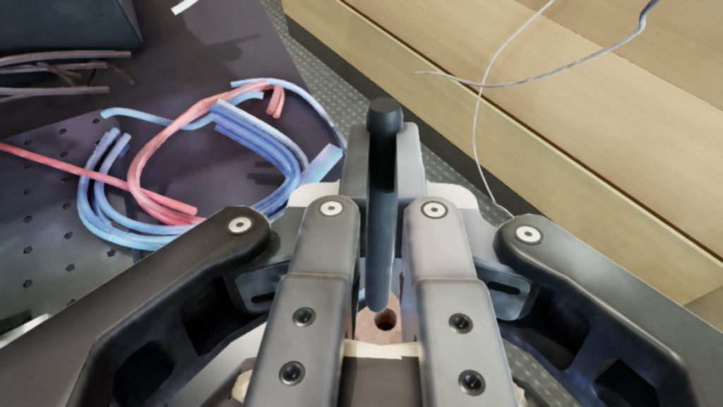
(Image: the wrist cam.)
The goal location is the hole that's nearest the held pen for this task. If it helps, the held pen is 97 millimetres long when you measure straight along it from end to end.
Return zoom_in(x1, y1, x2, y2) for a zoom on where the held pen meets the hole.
zoom_in(320, 240, 430, 350)
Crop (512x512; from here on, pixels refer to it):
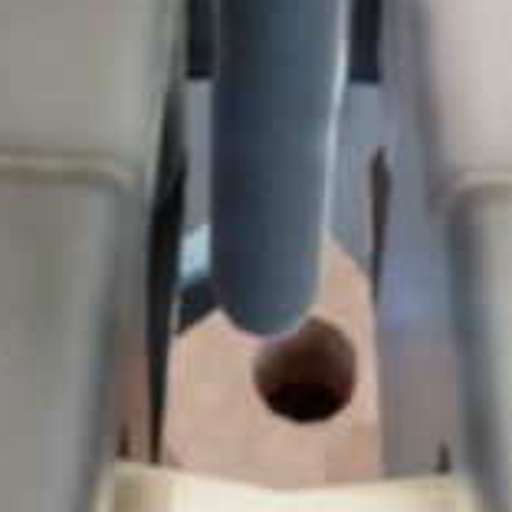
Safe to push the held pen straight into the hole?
Not yet. Tilt the held pen's top 16° closer to the camera, pivoting on its bottom. Move the held pen 4 mm right and 2 mm farther from the camera. Then slide it straight in.
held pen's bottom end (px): (265, 297)
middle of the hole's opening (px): (305, 368)
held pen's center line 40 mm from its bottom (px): (276, 11)
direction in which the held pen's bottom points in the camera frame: [0.00, 0.74, 0.68]
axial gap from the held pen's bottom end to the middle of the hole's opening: 30 mm
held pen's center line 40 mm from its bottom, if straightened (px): (262, 129)
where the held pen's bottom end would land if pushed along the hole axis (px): (266, 387)
